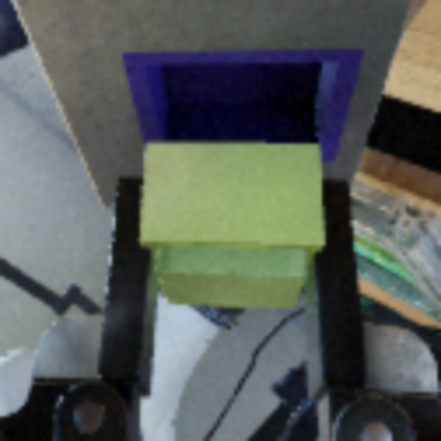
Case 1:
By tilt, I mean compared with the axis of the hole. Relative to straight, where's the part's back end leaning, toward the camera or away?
It's leaning away from the camera.
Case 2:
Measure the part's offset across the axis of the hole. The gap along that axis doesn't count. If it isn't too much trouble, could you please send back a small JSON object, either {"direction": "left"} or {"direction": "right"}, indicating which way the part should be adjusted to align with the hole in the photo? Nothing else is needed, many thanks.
{"direction": "right"}
